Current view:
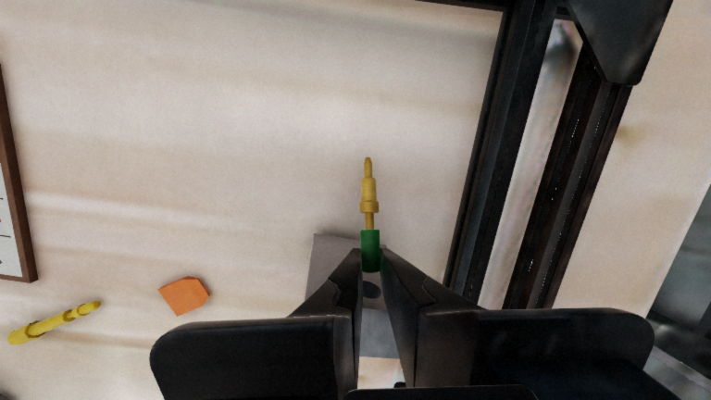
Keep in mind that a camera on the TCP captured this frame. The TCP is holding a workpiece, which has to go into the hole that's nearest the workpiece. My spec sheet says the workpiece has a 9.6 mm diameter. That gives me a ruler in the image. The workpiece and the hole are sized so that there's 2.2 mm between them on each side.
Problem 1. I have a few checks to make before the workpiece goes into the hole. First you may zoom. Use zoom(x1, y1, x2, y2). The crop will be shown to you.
zoom(320, 180, 460, 320)
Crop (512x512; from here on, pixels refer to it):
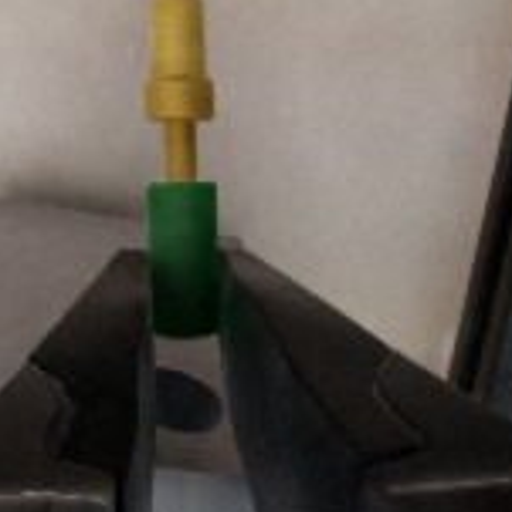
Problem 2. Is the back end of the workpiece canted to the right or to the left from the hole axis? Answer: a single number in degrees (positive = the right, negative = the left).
-17
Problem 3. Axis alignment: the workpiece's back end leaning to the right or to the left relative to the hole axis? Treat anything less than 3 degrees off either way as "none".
Left
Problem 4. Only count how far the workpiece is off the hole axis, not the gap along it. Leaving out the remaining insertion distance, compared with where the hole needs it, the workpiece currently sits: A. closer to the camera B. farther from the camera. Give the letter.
A
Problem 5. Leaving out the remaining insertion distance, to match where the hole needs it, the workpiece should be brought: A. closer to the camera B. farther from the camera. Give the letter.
B
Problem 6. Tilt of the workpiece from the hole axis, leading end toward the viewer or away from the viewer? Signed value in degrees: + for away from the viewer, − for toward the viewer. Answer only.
-14
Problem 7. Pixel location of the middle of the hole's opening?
[175, 398]
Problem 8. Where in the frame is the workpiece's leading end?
[184, 330]
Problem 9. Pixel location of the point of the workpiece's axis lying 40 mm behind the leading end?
[177, 34]
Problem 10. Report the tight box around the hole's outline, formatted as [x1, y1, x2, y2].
[126, 368, 223, 433]
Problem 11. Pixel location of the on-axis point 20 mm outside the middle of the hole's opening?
[211, 270]
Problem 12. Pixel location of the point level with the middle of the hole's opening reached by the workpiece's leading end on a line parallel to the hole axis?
[163, 406]
